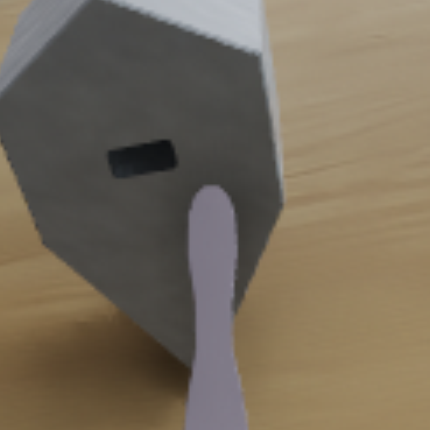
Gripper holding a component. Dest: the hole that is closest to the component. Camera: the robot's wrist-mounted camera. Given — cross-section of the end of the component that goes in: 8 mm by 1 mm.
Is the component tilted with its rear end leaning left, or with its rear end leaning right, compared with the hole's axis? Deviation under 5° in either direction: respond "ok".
ok
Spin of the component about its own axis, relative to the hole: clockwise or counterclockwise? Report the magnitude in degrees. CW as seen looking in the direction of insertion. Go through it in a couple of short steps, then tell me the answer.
Across its leading end, its midline runs from (197, 187) to (224, 186)
Matched to the hole, that would run from (197, 189) to (224, 184)
So it's rolled about 9° clockwise
Answer: clockwise, 9°
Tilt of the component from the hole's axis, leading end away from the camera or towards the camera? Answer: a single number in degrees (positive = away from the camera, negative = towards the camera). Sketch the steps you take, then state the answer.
If it were straight, the component would be seen about 31° from end-on
It's seen about 42° from end-on
Its rear end leans 42 - 31 = 11° away from the camera, so its leading end points towards the camera
Answer: -11
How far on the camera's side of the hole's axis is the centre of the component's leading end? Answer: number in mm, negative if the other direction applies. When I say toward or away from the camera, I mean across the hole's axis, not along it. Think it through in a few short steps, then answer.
Leading end at (210, 186), hole at (142, 159)
Gap along the axis ≈ 18.9 mm
Pushed straight in, it lands at (212, 130)
Its miss has a component of 37.7 px towards the camera
Scale that way ≈ 5.17 px/mm
Offset = 37.7 / 5.17 = 7.3 mm
Answer: 7.3
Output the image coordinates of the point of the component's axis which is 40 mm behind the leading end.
(214, 380)
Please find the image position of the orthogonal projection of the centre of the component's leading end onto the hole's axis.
(135, 216)
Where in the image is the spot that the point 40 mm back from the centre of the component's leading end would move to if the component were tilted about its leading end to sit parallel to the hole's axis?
(206, 342)
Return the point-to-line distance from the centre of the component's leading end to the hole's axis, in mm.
14.5 mm
